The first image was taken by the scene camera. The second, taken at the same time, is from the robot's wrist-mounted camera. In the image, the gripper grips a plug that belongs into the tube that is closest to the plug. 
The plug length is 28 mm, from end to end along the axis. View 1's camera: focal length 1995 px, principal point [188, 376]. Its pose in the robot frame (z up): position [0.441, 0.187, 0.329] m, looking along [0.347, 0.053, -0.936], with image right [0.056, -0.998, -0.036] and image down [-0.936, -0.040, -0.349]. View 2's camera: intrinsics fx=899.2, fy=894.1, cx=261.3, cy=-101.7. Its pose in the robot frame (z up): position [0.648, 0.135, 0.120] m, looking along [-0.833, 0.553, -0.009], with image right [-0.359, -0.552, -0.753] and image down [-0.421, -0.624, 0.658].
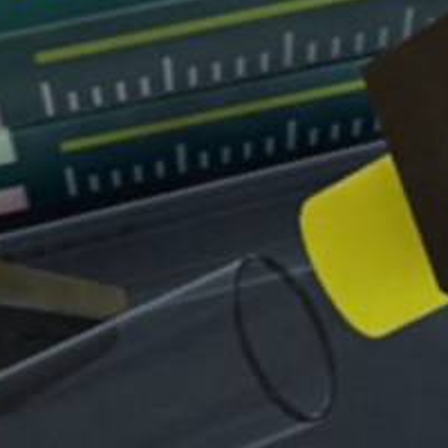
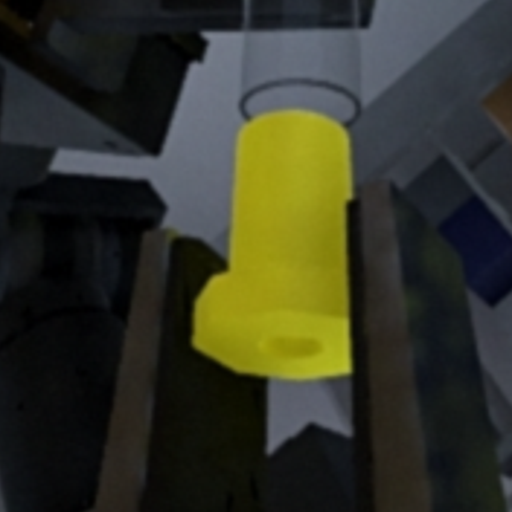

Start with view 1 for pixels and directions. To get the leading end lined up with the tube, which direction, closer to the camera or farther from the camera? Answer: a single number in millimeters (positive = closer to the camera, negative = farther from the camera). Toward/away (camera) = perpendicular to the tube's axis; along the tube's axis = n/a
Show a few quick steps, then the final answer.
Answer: View 1: leading end at [341, 269], tube at [288, 337]
View 2: leading end at [293, 138], tube at [300, 111]
Let g be the gap along the axis, d the offset away from view 1's camera, and s the offset downward in view 1
s ≈ -4.3 mm
In view 1 it looks 7.9 mm out along the axis: 0.9 g + 0.43 d = 7.9
In view 2 it looks 3.9 mm out along the axis: 0.9 g - 0.34 d + 0.27 s = 3.9
Solving: g = 7.0 mm, d = 3.7 mm
Final answer: 3.7
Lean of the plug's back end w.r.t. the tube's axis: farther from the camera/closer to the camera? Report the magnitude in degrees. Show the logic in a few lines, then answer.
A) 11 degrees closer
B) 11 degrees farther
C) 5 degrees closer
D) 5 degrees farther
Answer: Leading end at [341, 269]
10 mm back along its center line: [424, 225]
If it were straight, that would be at [424, 232]
The difference has a component of 3.0 px farther from the camera
At about 3.55 px/mm, that's 3.0 / 3.55 = 0.8 mm
Its back end leans asin(0.8 / 10) = 5° that way, so its leading end points closer to the camera
Final answer: D
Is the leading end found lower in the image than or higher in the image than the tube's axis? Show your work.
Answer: Leading end at [341, 269], tube at [288, 337]
Gap along the axis ≈ 7.0 mm
Pushed straight in, it lands at [285, 294]
Its miss has a component of 40.7 px up in the image
Scale that way ≈ 9.54 px/mm
Offset = 40.7 / 9.54 = 4.3 mm
Final answer: higher
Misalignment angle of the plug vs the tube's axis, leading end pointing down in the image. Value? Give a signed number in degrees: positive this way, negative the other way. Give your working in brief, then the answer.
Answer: Leading end at [341, 269]
10 mm back along its center line: [424, 225]
If it were straight, that would be at [424, 232]
The difference has a component of 5.8 px up in the image
At about 9.83 px/mm, that's 5.8 / 9.83 = 0.6 mm
Its back end leans asin(0.6 / 10) = 3° that way, so its leading end points down in the image
Final answer: 3
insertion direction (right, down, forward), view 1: [-0.80, 0.35, 0.48]
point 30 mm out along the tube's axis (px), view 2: [298, 319]
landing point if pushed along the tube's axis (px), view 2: [293, 94]
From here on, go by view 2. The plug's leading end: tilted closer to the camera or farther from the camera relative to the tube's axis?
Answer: farther
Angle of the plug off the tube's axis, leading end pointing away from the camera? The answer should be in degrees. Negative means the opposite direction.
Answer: 6
